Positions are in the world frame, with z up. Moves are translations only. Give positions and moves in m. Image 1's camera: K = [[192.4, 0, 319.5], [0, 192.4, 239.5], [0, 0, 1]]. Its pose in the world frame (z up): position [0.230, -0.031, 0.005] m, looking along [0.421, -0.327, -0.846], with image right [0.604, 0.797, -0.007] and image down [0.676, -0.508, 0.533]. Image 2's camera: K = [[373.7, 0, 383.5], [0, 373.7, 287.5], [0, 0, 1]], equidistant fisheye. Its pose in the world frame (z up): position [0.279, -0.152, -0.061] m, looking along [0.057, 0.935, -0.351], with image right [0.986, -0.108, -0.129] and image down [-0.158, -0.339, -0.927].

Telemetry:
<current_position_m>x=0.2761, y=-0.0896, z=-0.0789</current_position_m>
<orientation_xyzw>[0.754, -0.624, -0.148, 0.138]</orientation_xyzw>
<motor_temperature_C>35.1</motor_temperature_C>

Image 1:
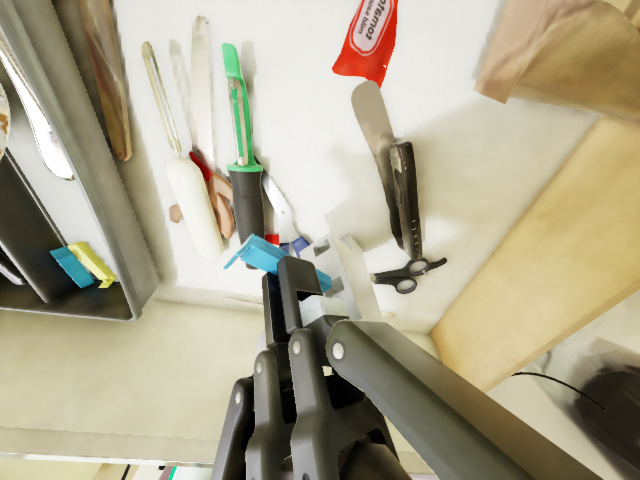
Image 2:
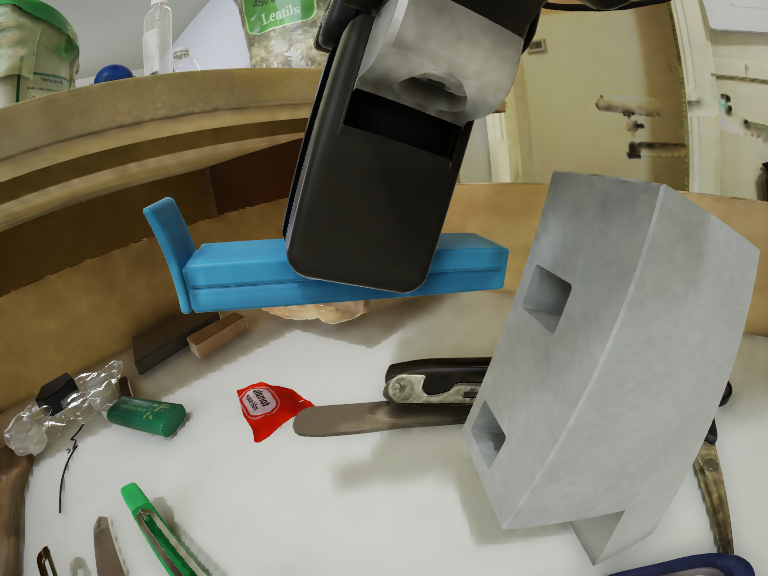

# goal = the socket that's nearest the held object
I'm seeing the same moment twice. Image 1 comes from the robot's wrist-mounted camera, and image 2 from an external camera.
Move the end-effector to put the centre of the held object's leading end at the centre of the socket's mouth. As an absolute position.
x=0.2883, y=-0.0910, z=-0.0887
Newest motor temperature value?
35.1 C
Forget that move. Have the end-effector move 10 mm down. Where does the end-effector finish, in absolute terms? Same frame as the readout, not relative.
x=0.2761, y=-0.0896, z=-0.0889
